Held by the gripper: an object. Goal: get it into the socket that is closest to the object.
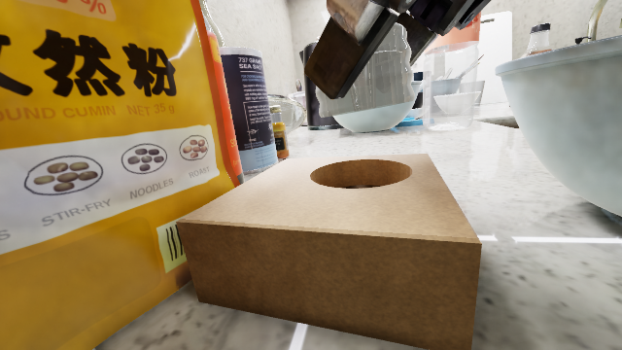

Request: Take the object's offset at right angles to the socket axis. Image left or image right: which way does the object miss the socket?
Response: Image right
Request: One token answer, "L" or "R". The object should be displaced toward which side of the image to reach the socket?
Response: L
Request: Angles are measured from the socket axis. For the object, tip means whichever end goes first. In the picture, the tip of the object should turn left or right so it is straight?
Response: left
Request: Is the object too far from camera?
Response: Yes
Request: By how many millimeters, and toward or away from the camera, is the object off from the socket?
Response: 16.1 mm away from the camera.
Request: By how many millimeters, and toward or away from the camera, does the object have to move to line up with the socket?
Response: 16.1 mm toward the camera.
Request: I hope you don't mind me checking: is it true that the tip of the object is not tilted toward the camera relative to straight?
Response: No
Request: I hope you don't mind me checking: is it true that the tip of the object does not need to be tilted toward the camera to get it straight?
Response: Yes
